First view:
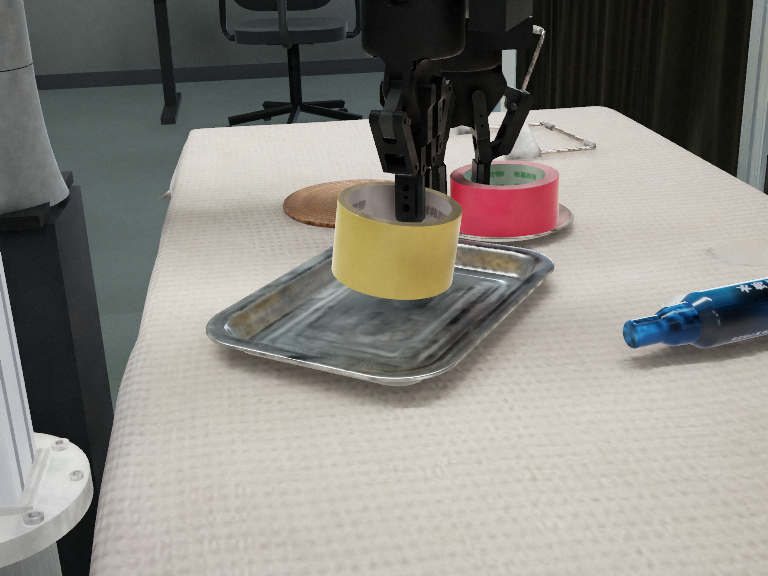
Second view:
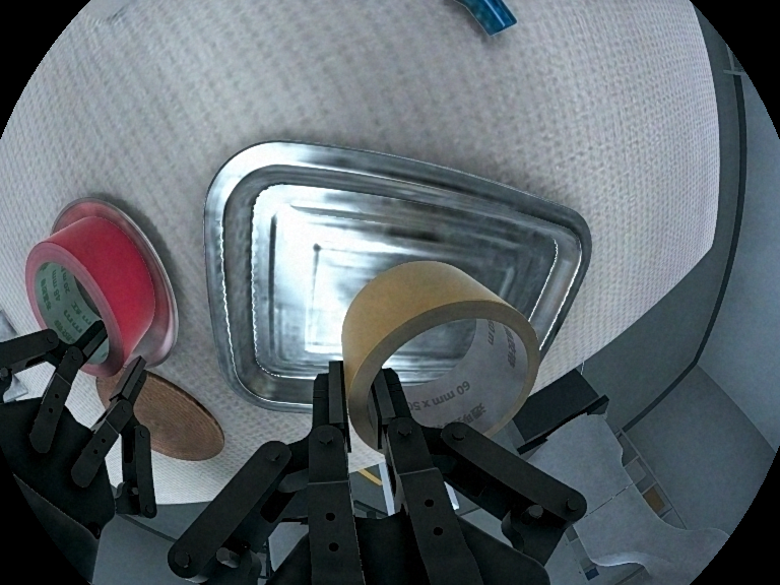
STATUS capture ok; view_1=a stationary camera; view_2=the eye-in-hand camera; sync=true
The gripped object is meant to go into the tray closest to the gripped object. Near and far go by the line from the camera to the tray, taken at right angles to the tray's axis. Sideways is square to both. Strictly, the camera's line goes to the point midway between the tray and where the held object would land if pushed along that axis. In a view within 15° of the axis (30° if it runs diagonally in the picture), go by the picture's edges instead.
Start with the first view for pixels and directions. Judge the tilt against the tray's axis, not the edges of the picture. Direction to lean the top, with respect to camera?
Away from the camera.
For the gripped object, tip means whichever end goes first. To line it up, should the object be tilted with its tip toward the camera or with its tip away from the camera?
Tilt it 3.2° with its tip toward the camera.
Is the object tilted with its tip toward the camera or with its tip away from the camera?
It's tilted 3.2° with its tip away from the camera.
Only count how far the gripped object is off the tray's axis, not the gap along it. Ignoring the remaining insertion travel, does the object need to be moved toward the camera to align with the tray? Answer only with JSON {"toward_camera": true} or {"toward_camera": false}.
{"toward_camera": true}
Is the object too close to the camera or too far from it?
Too far
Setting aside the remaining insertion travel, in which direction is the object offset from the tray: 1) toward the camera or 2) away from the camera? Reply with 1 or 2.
2
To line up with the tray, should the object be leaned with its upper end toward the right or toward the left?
Its upper end should be leaned toward the left.
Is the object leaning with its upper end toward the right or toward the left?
Its upper end is leaning toward the right.
